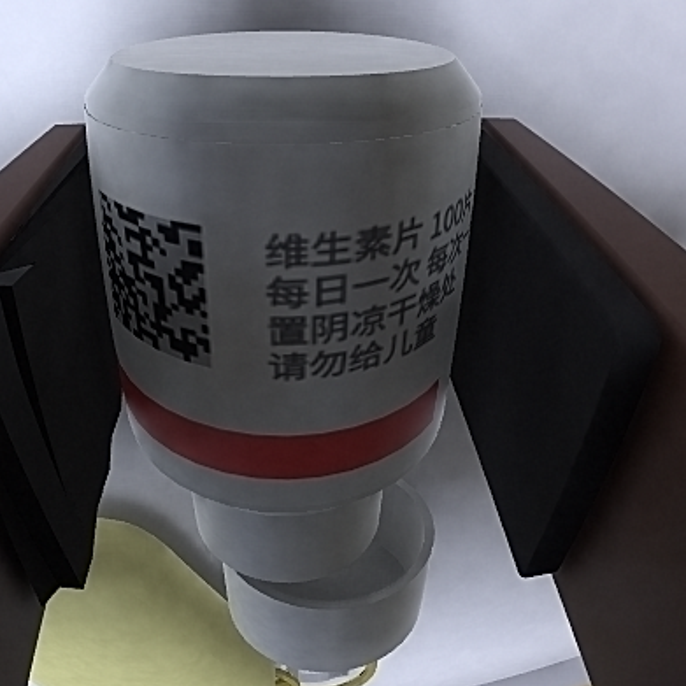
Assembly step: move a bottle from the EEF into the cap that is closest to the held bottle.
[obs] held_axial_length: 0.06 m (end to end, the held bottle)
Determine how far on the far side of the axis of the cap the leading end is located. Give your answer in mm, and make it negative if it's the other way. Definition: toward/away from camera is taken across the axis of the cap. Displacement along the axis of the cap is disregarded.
-1.2
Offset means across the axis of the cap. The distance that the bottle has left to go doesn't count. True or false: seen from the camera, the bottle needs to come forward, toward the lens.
False
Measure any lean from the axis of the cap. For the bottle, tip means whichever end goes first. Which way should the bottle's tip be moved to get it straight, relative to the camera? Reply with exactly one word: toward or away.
toward
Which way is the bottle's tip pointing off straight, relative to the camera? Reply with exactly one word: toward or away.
away
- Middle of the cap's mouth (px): (327, 525)
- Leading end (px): (287, 509)
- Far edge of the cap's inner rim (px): (325, 463)
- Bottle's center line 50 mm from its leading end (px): (283, 150)
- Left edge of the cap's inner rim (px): (229, 523)
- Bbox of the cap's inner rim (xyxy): [229, 463, 424, 601]
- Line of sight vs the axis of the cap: 43°
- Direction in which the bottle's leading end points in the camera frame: [-0.01, 0.94, 0.35]
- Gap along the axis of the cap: 4.6 mm
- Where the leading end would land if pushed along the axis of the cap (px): (288, 531)
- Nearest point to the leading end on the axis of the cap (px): (327, 503)
